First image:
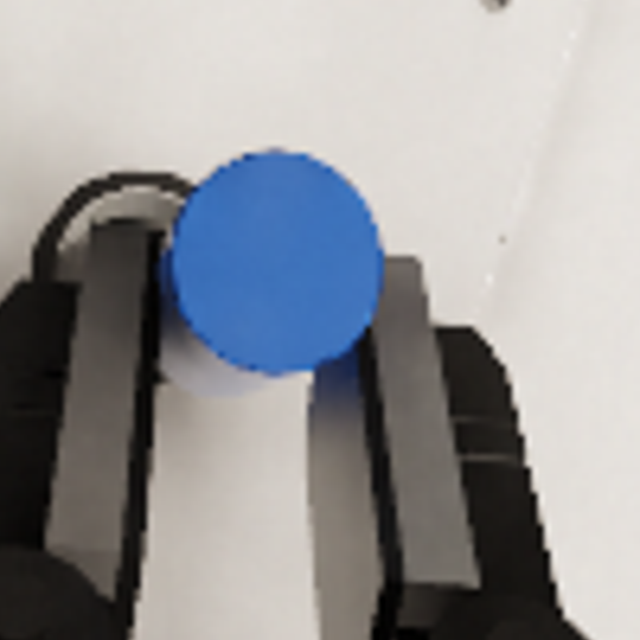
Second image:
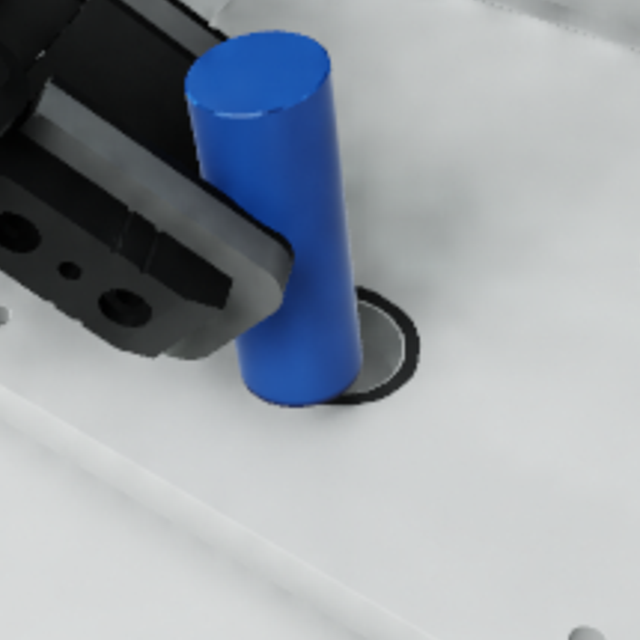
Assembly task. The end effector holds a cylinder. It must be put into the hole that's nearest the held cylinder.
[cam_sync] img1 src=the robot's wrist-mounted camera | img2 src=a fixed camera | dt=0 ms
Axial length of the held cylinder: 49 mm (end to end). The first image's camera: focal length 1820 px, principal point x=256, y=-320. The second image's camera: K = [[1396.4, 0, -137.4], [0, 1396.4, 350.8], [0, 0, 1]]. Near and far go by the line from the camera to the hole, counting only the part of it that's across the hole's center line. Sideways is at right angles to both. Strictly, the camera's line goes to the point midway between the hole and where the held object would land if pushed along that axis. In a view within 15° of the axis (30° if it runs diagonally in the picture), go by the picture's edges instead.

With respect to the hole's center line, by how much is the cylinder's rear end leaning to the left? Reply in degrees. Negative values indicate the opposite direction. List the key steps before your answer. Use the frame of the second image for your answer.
Bottom at x=300, y=366
30 mm back along its center line: x=275, y=198
If it were straight, that would be at x=317, y=211
The difference has a component of 43.7 px to the left
At about 8.64 px/mm, that's 43.7 / 8.64 = 5.1 mm
Its rear end leans asin(5.1 / 30) = 10° that way, so its bottom points to the right
So: +10

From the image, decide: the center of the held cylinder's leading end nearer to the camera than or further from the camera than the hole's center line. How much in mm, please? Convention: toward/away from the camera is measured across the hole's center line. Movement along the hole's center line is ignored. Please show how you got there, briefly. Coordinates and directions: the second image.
The second image: bottom at x=300, y=366, hole at x=338, y=344
The first image: bottom at x=221, y=312, hole at x=142, y=274
Let g be the gap along the axis, d the offset away from the second image's camera, and s the offset to the right in the second image
s ≈ -4.6 mm
In the second image it looks -3.6 mm out along the axis: 0.64 g + 0.77 d + 0.01 s = -3.6
In the first image it looks 8.6 mm across the axis (right is positive): -0.92 d - 0.39 s = 8.6
Solving: g = 3.3 mm, d = -7.4 mm
So: nearer, 7.4 mm

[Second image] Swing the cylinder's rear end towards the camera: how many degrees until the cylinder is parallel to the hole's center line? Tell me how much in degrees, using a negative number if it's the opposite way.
+4

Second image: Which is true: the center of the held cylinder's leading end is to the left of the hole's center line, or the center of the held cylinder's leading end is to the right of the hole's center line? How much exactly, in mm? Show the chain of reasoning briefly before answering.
Bottom at x=300, y=366, hole at x=338, y=344
Gap along the axis ≈ 3.4 mm
Pushed straight in, it lands at x=298, y=381
Its miss has a component of 34.9 px to the left
Scale that way ≈ 7.57 px/mm
Offset = 34.9 / 7.57 = 4.6 mm
So: left, 4.6 mm
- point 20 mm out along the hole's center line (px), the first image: x=166, y=214
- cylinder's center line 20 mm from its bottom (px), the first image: x=240, y=294
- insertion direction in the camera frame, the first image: [-0.16, 0.54, 0.82]
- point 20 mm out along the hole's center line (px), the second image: x=352, y=246
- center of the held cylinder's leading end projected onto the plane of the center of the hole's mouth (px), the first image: x=216, y=320

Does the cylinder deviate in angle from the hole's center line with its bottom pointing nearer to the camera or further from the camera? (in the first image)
further

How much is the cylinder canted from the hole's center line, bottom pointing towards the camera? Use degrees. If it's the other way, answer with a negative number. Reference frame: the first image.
-10

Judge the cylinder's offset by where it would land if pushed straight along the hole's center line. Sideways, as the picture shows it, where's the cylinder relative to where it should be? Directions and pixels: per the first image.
Too far right
